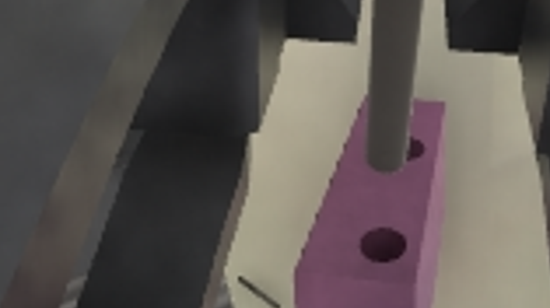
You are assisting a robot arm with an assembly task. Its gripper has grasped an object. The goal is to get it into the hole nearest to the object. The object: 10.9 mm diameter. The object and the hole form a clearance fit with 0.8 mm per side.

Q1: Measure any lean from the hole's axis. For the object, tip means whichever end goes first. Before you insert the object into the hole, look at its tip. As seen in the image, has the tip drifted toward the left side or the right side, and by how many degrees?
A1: The left side, 3 degrees

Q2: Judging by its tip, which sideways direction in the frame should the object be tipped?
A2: Right

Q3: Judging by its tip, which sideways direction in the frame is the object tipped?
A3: Left

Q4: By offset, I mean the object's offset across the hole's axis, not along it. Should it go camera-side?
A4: Yes.

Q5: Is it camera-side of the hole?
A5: No.

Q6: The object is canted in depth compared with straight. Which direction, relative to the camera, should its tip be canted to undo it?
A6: Toward the camera
